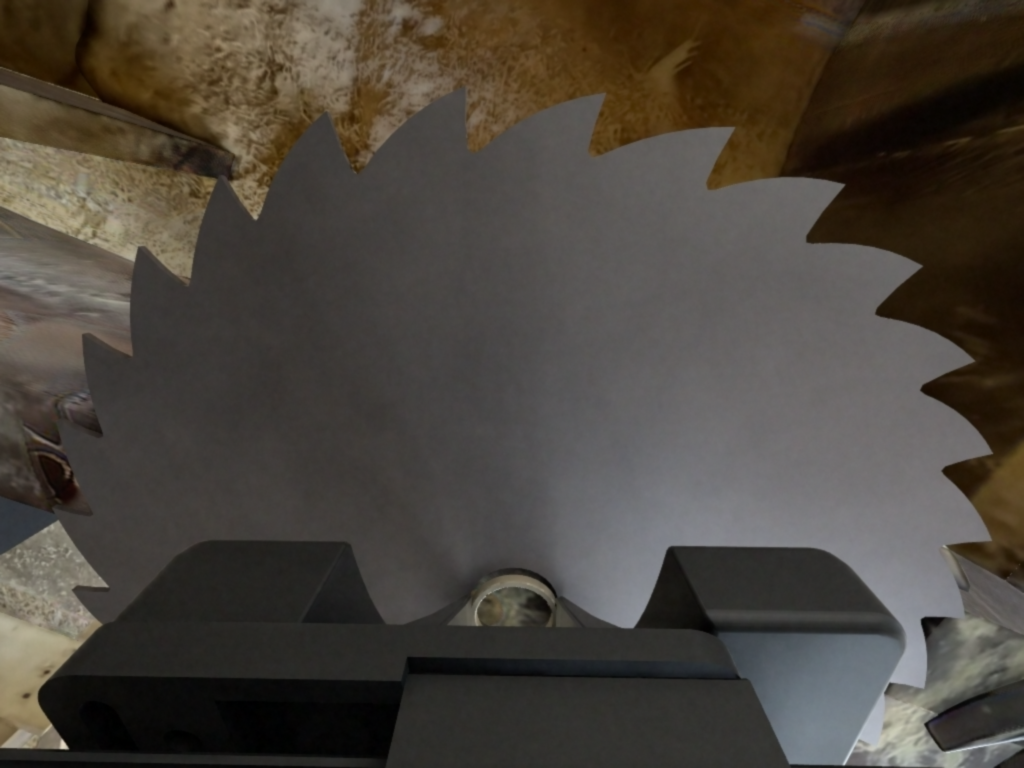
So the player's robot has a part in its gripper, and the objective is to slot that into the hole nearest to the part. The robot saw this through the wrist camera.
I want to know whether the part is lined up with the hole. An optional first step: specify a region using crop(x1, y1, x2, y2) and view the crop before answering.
crop(450, 510, 600, 660)
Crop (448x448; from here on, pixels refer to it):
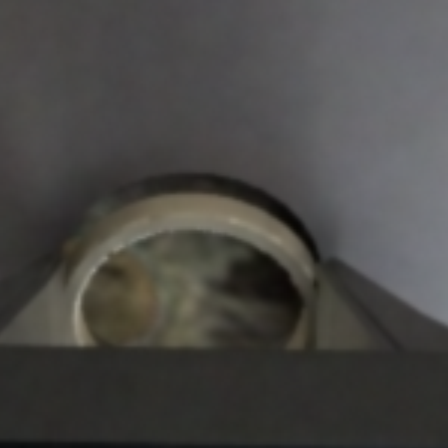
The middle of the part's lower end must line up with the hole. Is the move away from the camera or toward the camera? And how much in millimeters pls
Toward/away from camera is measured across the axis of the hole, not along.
toward, 2 mm
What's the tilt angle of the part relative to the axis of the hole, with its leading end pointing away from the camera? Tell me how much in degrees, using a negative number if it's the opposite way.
0
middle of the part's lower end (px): [191, 299]
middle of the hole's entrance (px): [190, 280]
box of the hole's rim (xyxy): [58, 172, 322, 381]
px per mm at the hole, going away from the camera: 6.9
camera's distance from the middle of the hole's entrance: 16.8 cm
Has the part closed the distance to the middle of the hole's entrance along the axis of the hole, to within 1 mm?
yes
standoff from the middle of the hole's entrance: 1 mm
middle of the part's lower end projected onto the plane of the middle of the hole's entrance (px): [191, 294]
